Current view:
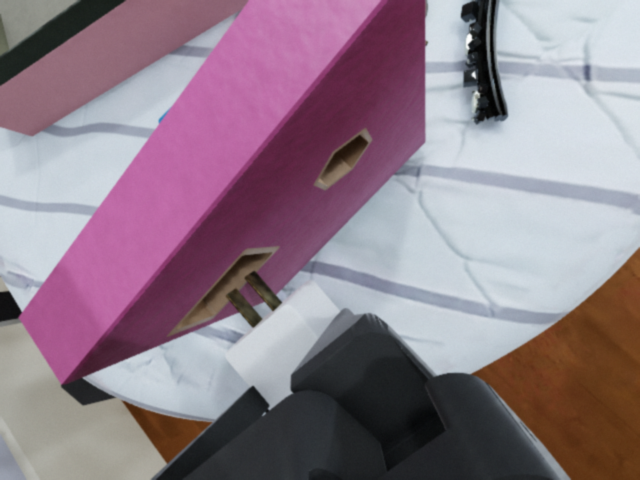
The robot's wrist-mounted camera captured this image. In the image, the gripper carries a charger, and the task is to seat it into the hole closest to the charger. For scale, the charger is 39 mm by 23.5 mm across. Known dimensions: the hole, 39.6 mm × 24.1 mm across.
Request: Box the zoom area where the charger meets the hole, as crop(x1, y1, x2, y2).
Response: crop(150, 180, 380, 410)
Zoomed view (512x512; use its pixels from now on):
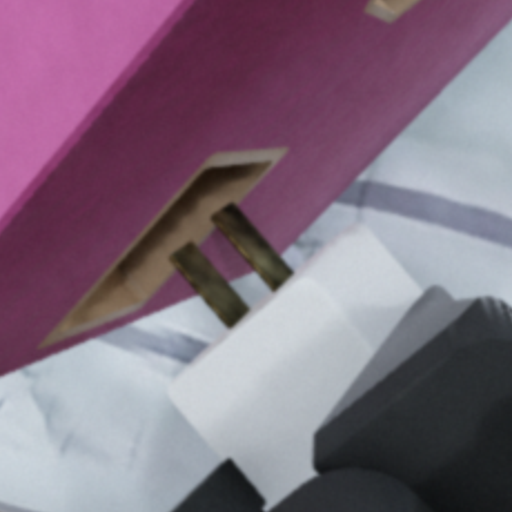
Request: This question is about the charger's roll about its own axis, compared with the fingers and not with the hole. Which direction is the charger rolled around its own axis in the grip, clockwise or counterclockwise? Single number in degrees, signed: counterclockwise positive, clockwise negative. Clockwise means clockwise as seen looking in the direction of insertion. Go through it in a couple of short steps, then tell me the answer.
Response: Across its leading end, its midline runs from [177, 250] to [223, 206]
Square in the fingers, that would run from [171, 254] to [228, 203]
So it's rolled about 16° counterclockwise
Answer: +16
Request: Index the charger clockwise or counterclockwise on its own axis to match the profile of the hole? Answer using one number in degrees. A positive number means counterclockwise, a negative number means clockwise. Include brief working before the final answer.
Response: Across its leading end, its midline runs from [177, 250] to [223, 206]
Matched to the hole, that would run from [173, 253] to [227, 204]
So it's rolled about 11° counterclockwise
Answer: -11
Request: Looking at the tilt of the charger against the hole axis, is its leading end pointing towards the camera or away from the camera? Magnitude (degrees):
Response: towards, 10 degrees
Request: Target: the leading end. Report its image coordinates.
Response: [199, 229]
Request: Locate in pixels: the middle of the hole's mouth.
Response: [170, 242]
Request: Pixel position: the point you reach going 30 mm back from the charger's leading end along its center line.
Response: [312, 360]
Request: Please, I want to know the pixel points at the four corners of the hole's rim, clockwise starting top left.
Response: [205, 168], [274, 160], [144, 300], [54, 334]
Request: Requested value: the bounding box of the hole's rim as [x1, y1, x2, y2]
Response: [54, 160, 274, 334]
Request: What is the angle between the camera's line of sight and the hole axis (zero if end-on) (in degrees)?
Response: 74 degrees
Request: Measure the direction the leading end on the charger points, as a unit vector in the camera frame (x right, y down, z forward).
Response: [-0.66, -0.75, 0.03]
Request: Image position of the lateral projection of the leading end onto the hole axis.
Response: [176, 249]
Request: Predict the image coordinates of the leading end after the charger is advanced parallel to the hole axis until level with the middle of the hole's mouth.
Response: [194, 222]
